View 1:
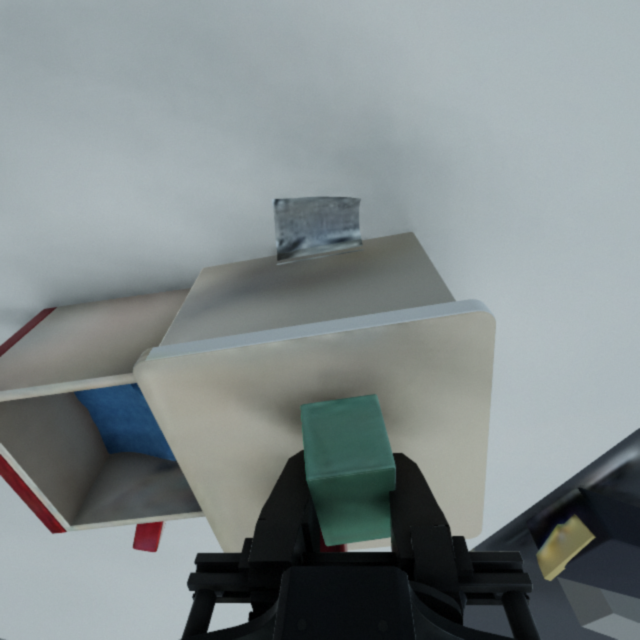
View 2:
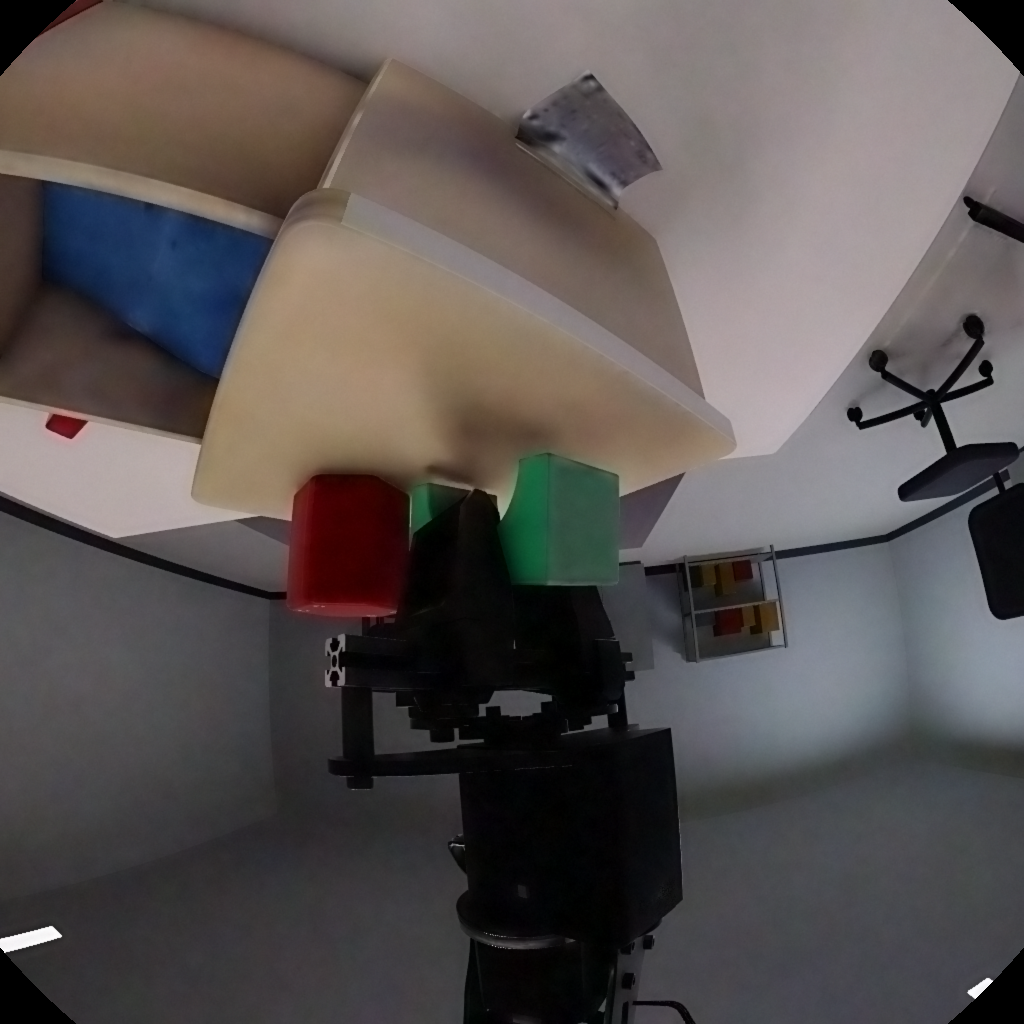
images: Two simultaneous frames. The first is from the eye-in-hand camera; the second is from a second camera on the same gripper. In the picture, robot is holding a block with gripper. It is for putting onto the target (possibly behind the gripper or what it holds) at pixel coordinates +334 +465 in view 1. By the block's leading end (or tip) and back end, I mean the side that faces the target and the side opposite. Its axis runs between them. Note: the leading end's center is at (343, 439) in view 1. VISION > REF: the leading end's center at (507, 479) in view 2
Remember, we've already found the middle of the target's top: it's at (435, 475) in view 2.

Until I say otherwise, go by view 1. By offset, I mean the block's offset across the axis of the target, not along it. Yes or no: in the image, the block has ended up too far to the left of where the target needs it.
No
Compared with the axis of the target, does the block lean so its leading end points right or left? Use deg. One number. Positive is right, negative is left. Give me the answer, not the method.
-4
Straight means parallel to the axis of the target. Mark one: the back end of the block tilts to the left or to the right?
right
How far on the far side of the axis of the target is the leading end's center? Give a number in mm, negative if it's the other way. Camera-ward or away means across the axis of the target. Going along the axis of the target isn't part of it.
-28
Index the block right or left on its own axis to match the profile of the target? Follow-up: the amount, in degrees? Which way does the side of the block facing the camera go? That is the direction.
2 deg left
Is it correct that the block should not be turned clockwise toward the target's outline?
Yes
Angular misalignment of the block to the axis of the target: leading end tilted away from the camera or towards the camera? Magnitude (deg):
10 deg towards
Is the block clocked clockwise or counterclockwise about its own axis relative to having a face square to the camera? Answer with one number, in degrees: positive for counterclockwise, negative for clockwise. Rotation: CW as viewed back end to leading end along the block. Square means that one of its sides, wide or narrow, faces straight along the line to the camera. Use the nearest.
-1
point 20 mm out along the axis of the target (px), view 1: (336, 503)
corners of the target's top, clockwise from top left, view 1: (121, 359), (506, 307), (481, 538), (228, 562)
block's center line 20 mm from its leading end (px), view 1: (350, 485)
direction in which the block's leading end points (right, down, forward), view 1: [-0.09, -0.65, 0.76]
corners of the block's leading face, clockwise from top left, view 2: (410, 486), (548, 449), (620, 472), (481, 498)
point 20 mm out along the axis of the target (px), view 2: (435, 533)
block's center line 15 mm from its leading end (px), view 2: (506, 530)
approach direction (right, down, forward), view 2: [-0.06, -0.95, 0.31]
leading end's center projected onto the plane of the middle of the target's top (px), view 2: (505, 451)
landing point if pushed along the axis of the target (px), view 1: (342, 423)
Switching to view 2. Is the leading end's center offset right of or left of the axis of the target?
right
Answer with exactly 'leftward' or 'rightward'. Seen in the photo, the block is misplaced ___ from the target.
rightward
